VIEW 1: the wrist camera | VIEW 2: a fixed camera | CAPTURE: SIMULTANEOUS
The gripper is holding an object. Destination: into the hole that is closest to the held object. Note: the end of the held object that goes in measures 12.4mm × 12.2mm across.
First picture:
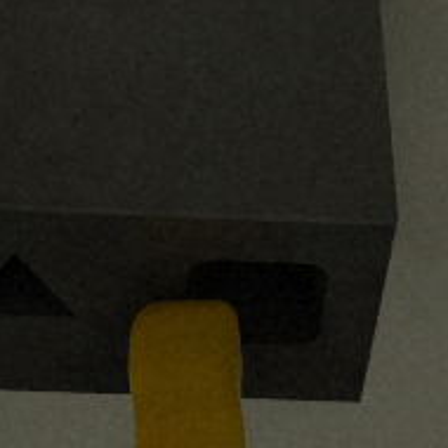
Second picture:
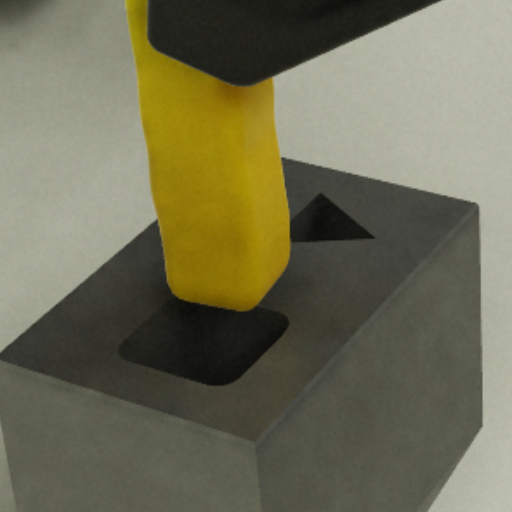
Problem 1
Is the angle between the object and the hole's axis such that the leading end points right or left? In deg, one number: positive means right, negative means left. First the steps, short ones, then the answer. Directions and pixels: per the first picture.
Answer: Leading end at (189, 320)
10 mm back along its center line: (188, 401)
If it were straight, that would be at (187, 401)
The difference has a component of 1.6 px right
At about 9.39 px/mm, that's 1.6 / 9.39 = 0.2 mm
Its tail end leans asin(0.2 / 10) = 1° that way, so its leading end points left
Answer: -1
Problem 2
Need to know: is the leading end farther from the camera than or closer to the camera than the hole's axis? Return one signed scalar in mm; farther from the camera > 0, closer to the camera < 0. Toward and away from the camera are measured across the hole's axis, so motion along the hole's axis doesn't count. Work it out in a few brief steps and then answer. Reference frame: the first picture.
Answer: The first picture: leading end at (189, 320), hole at (254, 303)
The second picture: leading end at (231, 288), hole at (204, 336)
Let g be the gap along the axis, d the offset away from the first picture's camera, and s the offset to the right in the first picture
s ≈ -7.2 mm
In the first picture it looks 1.8 mm out along the axis: 0.83 g + 0.56 d + 0.01 s = 1.8
In the second picture it looks 3.6 mm across the axis (right is positive): -0.83 d - 0.55 s = 3.6
Solving: g = 2.0 mm, d = 0.4 mm
Answer: 0.4
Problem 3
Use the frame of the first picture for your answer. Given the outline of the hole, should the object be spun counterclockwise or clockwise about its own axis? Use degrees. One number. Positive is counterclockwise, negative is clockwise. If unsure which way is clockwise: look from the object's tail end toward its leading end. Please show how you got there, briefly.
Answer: Across its leading end, its midline runs from (142, 322) to (236, 318)
Matched to the hole, that would run from (142, 319) to (236, 321)
So it's rolled about 7° counterclockwise
Answer: -7
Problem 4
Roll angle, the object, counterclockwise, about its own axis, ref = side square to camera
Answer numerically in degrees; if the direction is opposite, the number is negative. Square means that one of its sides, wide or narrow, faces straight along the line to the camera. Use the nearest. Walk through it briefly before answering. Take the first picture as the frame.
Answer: Across its leading end, its midline runs from (142, 322) to (236, 318)
Square to the camera, that would run from (142, 320) to (236, 320)
So it's rolled about 5° counterclockwise
Answer: 5
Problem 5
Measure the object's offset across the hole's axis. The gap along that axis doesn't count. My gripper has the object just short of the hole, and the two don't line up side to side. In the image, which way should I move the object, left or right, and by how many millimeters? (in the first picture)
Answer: Right, 7.2 mm
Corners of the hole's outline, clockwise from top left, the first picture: (188, 258), (331, 264), (317, 346), (182, 341)
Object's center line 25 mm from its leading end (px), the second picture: (208, 100)
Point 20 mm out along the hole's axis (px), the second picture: (188, 185)
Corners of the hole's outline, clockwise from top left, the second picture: (108, 355), (184, 285), (299, 318), (226, 391)
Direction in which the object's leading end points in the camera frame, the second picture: [0.08, 0.85, 0.52]
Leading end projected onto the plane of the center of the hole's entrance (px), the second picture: (232, 302)
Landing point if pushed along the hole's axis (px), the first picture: (190, 305)
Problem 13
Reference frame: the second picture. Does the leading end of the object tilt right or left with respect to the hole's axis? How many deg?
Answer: Right, 1°
